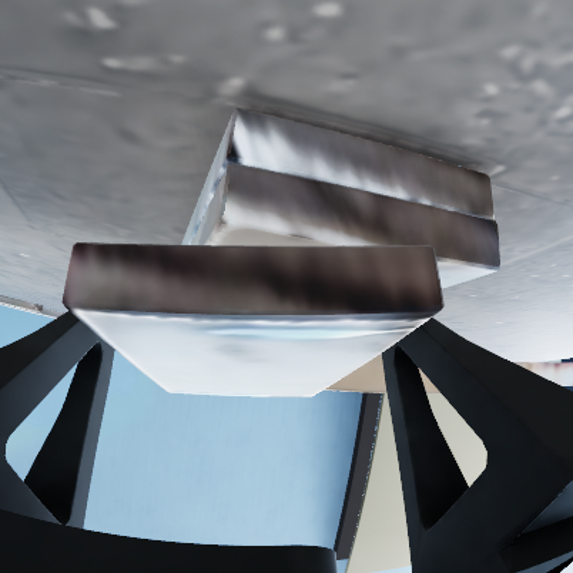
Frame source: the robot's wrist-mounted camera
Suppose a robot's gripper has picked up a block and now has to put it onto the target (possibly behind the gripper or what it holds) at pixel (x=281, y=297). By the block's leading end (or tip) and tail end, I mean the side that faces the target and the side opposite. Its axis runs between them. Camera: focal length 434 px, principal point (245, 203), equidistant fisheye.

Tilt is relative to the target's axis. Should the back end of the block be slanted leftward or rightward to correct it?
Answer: It should be slanted leftward.

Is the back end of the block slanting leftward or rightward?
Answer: It slants rightward.

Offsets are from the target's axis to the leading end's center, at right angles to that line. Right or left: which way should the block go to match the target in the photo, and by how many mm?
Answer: Right, 12 mm

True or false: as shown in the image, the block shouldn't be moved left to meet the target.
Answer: True

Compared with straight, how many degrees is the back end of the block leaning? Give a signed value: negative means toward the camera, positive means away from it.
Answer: -9°

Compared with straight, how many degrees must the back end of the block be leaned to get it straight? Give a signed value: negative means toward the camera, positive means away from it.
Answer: +9°
